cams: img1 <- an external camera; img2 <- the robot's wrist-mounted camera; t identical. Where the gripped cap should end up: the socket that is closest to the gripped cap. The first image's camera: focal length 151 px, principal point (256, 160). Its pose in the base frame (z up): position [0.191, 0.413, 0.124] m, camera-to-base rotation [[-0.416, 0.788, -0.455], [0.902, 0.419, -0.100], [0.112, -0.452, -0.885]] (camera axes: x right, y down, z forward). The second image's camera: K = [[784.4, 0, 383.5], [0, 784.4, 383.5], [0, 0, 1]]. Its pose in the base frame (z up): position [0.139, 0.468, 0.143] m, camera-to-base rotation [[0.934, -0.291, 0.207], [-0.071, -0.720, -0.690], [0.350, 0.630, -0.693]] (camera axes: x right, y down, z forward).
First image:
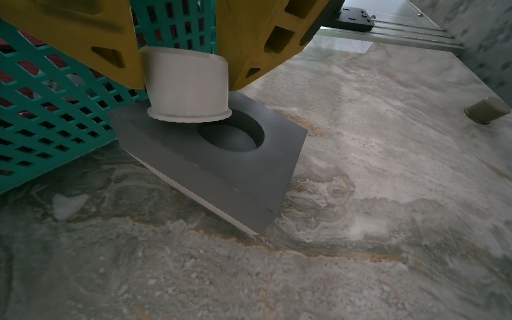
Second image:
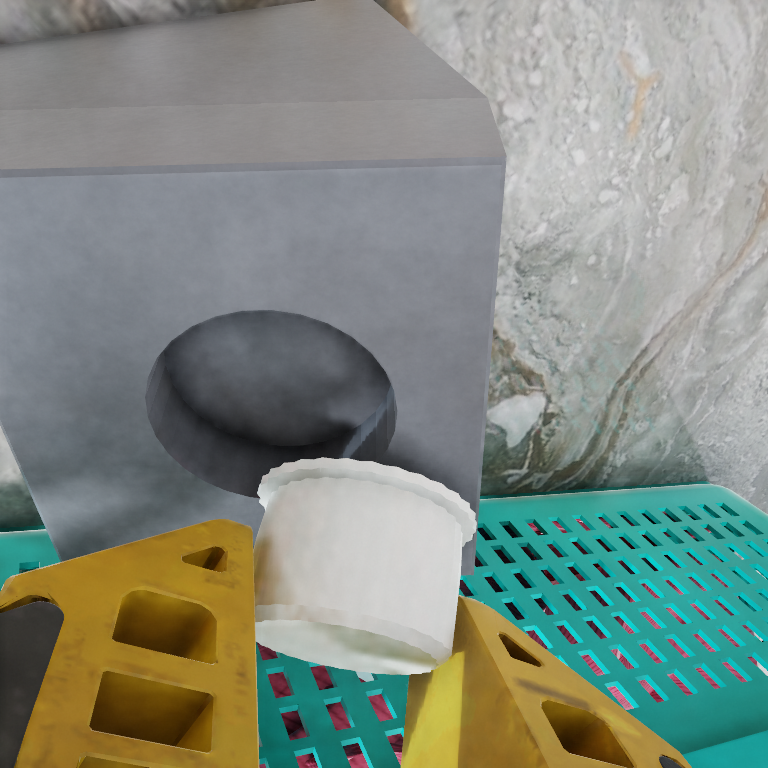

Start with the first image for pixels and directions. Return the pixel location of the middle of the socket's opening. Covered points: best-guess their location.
(232, 126)

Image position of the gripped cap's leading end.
(193, 112)

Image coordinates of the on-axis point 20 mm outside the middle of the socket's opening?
(241, 89)

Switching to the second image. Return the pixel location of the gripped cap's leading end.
(367, 507)

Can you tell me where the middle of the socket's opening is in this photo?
(272, 414)

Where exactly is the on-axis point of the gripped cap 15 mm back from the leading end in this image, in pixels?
(349, 606)

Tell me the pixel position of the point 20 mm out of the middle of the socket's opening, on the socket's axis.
(256, 518)

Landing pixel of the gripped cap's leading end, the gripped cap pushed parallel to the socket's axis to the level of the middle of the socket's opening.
(367, 476)

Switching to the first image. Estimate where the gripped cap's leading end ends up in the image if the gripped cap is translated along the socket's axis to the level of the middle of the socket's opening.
(192, 124)

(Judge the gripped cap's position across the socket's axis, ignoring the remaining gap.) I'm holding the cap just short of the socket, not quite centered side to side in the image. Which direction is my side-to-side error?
Leftward.

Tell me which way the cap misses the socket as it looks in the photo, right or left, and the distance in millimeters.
Left, 18.3 millimeters

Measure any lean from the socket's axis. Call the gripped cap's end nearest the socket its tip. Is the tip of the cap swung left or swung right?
It's swung right.

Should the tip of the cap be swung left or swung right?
It should be swung left.

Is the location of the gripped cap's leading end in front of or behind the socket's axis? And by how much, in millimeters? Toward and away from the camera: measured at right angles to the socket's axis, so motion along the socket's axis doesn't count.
4.8 mm in front

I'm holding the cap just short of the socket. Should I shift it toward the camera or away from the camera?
I should shift it away from the camera.

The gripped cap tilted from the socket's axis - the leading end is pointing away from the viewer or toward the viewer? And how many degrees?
19° toward

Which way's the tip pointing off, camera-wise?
Toward the camera.

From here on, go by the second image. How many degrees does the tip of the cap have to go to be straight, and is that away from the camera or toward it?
21°, away from the camera
